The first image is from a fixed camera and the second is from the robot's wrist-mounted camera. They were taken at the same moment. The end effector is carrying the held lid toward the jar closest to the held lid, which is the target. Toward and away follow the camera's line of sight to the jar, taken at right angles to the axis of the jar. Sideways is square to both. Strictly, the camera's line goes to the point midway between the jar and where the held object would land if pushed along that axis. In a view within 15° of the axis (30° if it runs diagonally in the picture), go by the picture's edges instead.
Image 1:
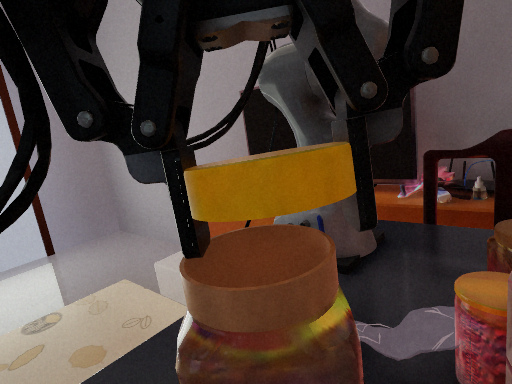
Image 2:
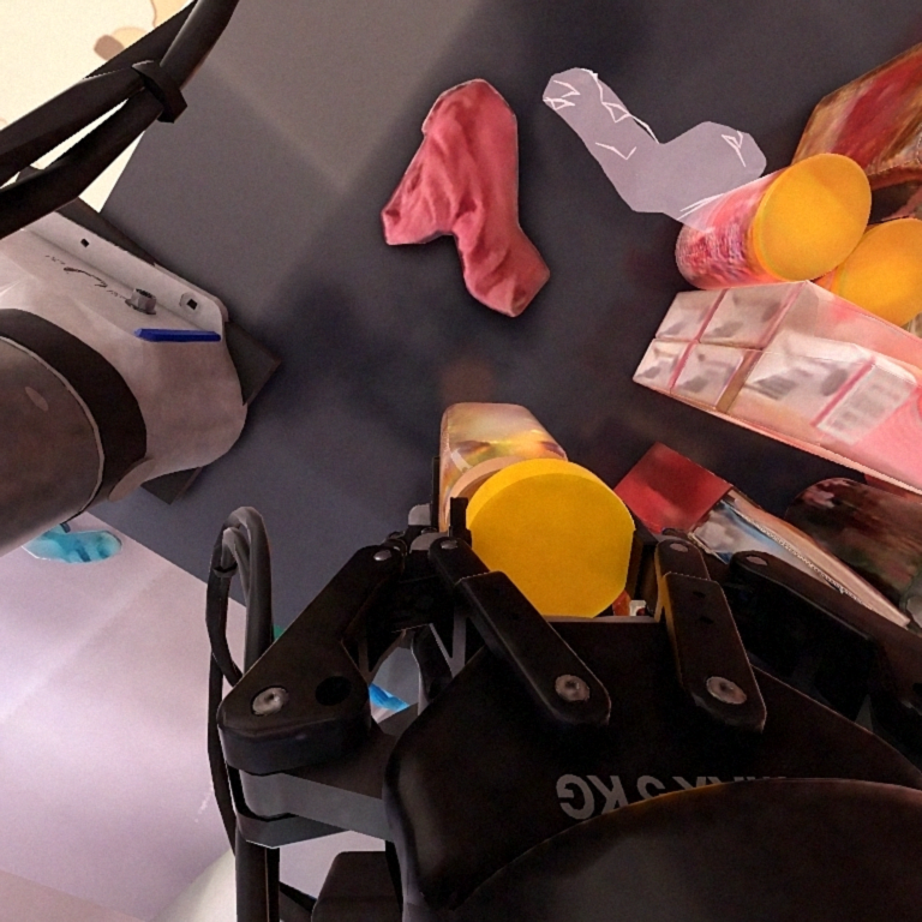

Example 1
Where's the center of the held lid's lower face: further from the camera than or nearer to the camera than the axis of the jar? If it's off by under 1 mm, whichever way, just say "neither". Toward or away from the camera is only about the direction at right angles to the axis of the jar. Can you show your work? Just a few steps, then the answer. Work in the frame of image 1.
Image 1: leading end at x=272, y=198, jar at x=256, y=249
Image 2: leading end at x=540, y=535, jar at x=511, y=529
Let g be the gap along the axis, d the offset away from image 1's camera, and s the offset to the right in image 1
s ≈ 8.1 mm
In image 1 it looks 17.0 mm out along the axis: 0.93 g + 0.37 d - 0.01 s = 17.0
In image 2 it looks 5.2 mm out along the axis: 0.51 g - 0.82 d + 0.26 s = 5.2
Solving: g = 15.9 mm, d = 6.1 mm
So: further

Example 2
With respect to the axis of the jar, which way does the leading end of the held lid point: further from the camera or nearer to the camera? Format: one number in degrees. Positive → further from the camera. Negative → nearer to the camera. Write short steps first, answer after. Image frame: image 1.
If it were straight, the held lid would be seen about 77° from end-on
It's seen about 80° from end-on
Its back end leans 80 - 77 = 3° further from the camera, so its leading end points nearer to the camera
So: -3

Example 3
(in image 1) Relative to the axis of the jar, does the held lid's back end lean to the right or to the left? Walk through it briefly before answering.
Leading end at x=272, y=198
10 mm back along its center line: x=267, y=171
If it were straight, that would be at x=268, y=171
The difference has a component of 0.8 px to the left
At about 2.82 px/mm, that's 0.8 / 2.82 = 0.3 mm
Its back end leans asin(0.3 / 10) = 2° that way, so its leading end points to the right
So: left

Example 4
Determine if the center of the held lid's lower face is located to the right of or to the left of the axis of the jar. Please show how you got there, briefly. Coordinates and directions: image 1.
Leading end at x=272, y=198, jar at x=256, y=249
Gap along the axis ≈ 16.0 mm
Pushed straight on, it lands at x=277, y=240
Its miss has a component of 22.4 px to the right
Scale that way ≈ 2.77 px/mm
Offset = 22.4 / 2.77 = 8.1 mm
So: right
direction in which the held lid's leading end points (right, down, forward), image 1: [0.17, 0.98, 0.14]
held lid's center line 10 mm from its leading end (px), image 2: x=546, y=548
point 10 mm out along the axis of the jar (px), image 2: x=515, y=542
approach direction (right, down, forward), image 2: [-0.04, -0.34, 0.94]
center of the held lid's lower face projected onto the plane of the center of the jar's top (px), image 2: x=531, y=515

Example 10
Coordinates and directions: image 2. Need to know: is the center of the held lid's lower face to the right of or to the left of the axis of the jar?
right

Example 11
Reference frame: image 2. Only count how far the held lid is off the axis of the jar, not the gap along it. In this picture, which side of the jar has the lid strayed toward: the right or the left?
It has strayed toward the right.
